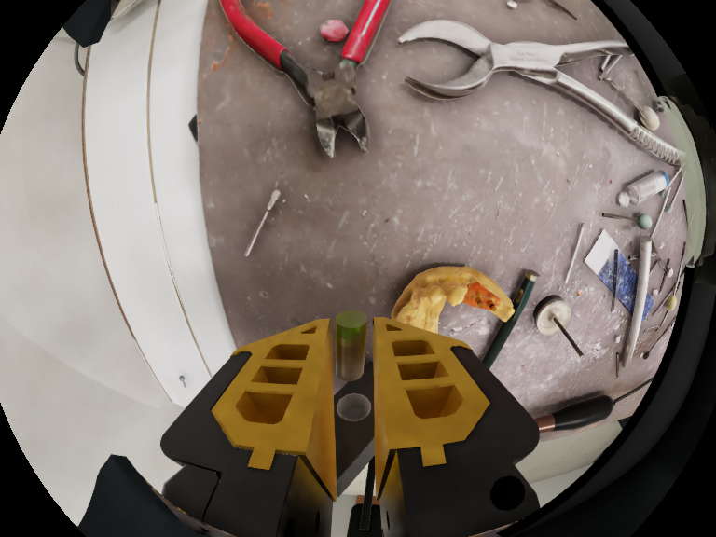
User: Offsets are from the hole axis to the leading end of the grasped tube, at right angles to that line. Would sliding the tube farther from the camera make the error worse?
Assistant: No
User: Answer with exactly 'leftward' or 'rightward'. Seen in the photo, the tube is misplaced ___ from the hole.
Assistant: leftward
